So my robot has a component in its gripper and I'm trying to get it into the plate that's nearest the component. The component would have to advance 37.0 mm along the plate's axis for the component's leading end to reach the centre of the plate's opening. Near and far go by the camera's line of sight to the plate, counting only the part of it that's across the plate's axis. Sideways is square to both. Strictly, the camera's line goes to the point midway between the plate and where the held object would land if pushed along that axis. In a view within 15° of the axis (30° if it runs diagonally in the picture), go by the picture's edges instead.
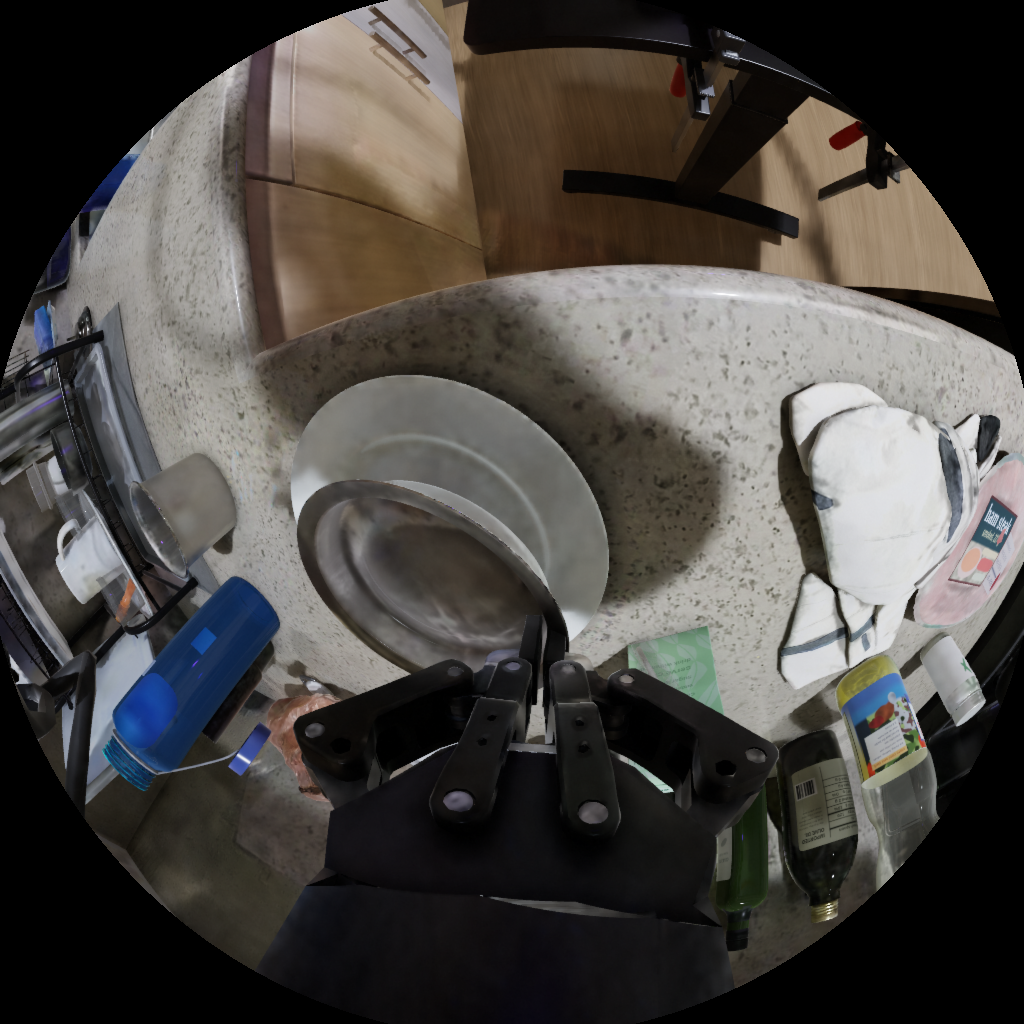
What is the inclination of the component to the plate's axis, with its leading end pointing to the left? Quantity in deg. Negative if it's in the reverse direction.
-1

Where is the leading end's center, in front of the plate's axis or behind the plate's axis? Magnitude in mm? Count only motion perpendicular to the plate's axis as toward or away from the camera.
in front, 28.8 mm

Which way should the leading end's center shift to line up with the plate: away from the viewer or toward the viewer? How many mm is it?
away, 28.8 mm

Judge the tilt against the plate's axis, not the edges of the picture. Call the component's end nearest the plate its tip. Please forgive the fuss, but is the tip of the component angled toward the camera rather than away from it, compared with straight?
Yes

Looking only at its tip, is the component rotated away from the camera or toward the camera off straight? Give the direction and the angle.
Toward the camera, 5°

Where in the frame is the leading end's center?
(437, 580)

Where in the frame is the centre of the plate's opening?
(421, 552)

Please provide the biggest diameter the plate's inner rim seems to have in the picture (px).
318 px

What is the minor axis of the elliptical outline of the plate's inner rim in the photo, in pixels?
238 px

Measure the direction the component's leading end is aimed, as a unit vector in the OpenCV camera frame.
[0.28, -0.55, 0.78]

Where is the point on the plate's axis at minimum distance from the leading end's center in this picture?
(394, 591)

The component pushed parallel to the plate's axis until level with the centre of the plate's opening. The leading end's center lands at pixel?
(462, 538)
